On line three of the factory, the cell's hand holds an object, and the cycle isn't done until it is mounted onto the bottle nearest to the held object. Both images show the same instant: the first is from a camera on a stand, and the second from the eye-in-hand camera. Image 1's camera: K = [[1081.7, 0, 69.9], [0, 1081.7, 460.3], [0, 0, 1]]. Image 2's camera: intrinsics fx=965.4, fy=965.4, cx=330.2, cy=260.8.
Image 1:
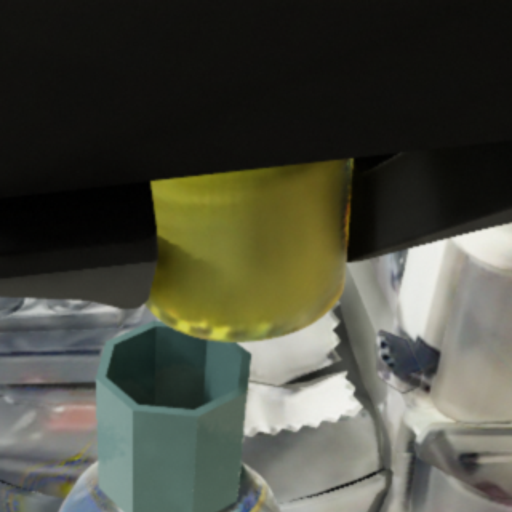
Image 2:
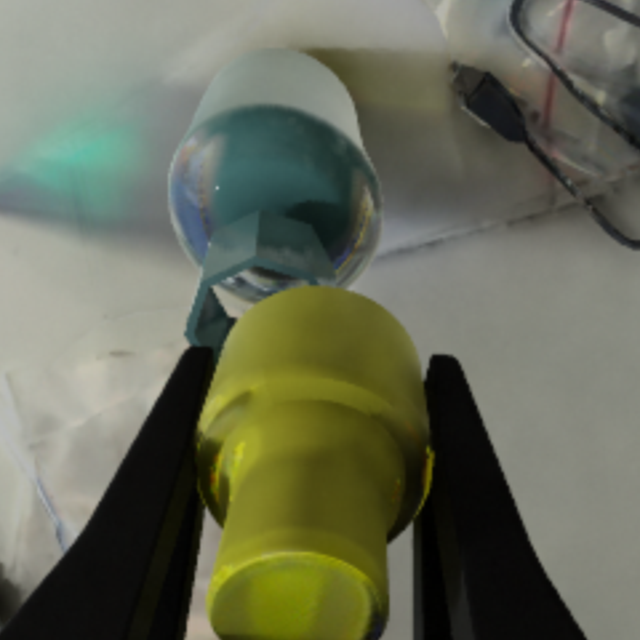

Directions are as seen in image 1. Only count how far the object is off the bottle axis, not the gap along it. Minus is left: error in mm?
8.5 mm
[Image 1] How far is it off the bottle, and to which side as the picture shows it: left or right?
8.5 mm to the right
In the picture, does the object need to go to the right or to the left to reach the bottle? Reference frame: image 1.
It needs to go to the left.
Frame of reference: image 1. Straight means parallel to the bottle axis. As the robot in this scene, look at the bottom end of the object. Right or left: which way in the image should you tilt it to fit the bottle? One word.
left
